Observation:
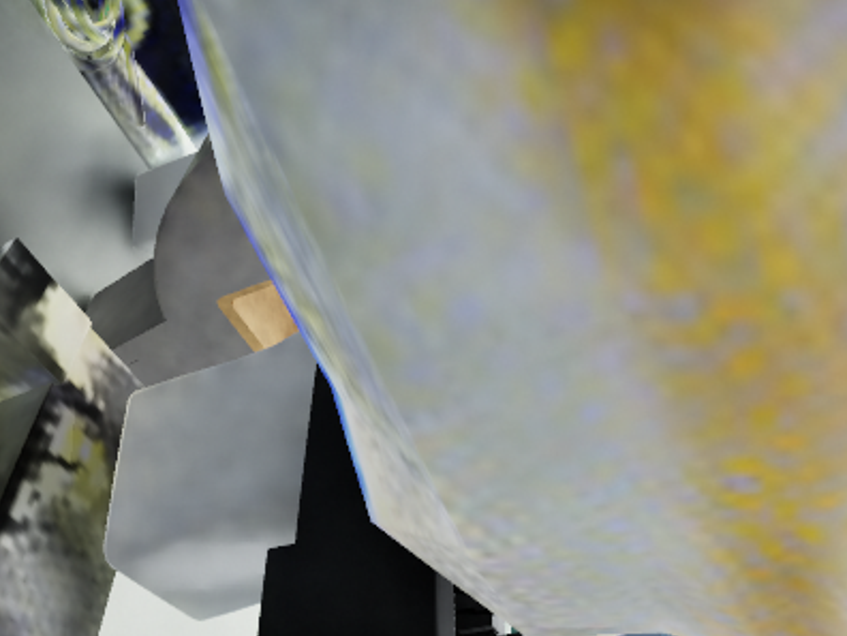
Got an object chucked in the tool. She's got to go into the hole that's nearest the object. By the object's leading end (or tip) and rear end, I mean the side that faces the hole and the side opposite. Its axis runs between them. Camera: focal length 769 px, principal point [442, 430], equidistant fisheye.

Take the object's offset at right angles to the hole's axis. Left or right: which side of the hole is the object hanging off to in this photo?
left
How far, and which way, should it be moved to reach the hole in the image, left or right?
14 mm right
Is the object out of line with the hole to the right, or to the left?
left
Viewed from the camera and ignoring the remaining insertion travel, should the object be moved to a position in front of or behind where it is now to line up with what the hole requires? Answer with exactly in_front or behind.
behind
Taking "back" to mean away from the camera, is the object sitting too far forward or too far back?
too far forward
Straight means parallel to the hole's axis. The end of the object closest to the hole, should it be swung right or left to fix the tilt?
It should be swung right.
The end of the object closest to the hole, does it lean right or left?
It leans left.
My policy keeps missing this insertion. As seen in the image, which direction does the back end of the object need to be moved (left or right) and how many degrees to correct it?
Left, 9.1 degrees
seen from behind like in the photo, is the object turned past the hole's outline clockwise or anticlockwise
clockwise
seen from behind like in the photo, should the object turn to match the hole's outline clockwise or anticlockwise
anticlockwise
